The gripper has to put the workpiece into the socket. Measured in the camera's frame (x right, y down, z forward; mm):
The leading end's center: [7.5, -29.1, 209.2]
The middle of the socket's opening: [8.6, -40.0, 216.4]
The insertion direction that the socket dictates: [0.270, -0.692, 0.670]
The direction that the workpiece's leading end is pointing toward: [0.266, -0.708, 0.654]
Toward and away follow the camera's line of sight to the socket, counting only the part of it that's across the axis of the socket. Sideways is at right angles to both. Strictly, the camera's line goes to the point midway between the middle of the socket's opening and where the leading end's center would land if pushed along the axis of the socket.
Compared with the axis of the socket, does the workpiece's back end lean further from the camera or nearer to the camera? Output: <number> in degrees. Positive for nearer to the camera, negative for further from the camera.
-1.2
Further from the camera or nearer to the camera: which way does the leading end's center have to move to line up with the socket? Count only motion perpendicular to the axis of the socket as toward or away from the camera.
nearer
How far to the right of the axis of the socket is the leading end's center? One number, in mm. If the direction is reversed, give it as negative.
3.0
